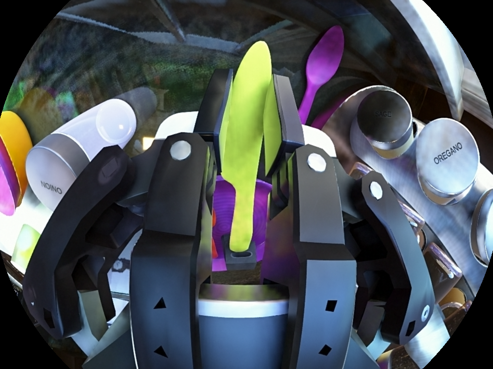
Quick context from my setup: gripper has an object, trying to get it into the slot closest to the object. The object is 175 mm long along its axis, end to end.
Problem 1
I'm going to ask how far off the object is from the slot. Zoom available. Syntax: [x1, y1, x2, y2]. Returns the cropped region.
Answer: [180, 200, 280, 300]
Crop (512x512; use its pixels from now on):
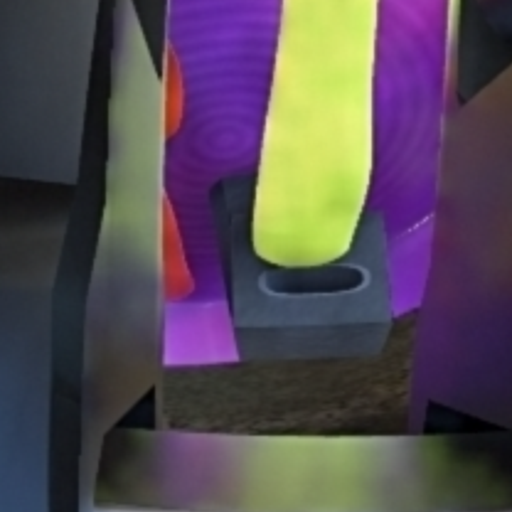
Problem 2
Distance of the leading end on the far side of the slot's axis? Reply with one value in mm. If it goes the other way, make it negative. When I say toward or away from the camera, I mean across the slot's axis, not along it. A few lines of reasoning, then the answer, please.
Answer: Leading end at (301,261), slot at (314,280)
Gap along the axis ≈ 10.2 mm
Pushed straight in, it lands at (300,276)
Its miss has a component of 1.8 px away from the camera
Scale that way ≈ 4.34 px/mm
Offset = 1.8 / 4.34 = 0.4 mm
=> 0.4
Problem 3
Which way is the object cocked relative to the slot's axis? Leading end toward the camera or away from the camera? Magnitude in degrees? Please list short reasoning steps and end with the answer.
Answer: If it were straight, the object would be seen about 19° from end-on
It's seen about 25° from end-on
Its back end leans 25 - 19 = 6° away from the camera, so its leading end points toward the camera
=> toward, 6°
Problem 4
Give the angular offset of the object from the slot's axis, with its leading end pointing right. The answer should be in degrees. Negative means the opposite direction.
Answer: -1
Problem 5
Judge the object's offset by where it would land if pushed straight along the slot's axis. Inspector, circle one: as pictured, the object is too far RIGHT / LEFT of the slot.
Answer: Left
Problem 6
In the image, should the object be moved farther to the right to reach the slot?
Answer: Yes
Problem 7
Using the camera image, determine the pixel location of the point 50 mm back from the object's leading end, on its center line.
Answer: (314,131)
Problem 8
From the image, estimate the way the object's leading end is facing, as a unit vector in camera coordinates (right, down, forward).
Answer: [-0.08, 0.72, 0.69]
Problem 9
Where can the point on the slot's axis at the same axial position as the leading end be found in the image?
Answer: (316,265)
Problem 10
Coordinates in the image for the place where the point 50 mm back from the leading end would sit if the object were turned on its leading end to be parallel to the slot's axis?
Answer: (309,158)
